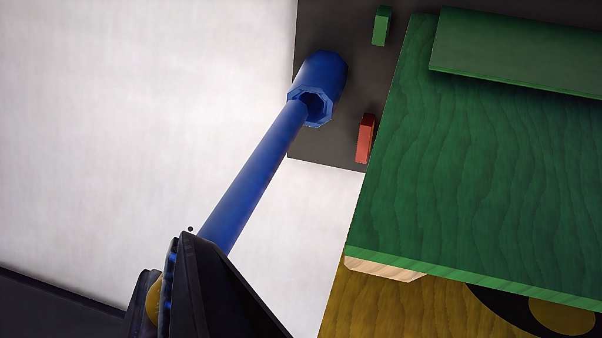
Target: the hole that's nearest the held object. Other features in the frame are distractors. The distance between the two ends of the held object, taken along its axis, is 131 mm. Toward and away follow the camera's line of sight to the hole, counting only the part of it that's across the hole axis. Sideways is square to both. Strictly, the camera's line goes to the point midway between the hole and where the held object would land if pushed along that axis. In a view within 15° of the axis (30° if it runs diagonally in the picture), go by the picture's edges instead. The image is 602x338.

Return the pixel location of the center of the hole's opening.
(309, 106)

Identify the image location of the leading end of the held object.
(297, 108)

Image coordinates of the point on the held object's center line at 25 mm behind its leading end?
(282, 133)

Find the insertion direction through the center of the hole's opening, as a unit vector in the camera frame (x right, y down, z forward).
[0.24, -0.57, 0.79]

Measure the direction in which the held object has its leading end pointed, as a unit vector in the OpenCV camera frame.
[0.20, -0.41, 0.89]

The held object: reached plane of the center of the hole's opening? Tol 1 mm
No

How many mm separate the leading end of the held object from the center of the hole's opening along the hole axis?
7.8 mm

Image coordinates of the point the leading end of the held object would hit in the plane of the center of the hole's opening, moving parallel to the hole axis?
(302, 98)

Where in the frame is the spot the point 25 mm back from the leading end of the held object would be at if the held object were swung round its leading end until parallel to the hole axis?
(279, 145)

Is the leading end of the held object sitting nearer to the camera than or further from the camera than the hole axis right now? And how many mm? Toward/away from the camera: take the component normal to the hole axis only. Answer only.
Nearer, 2.1 mm

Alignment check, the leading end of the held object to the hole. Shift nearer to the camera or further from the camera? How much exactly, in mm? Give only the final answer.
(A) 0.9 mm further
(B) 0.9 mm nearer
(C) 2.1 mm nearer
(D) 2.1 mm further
D

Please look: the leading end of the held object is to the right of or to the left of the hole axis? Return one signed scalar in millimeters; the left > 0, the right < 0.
3.7

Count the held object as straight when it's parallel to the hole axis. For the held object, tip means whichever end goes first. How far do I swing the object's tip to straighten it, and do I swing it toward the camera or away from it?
11°, toward the camera

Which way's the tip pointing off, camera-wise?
Away from the camera.
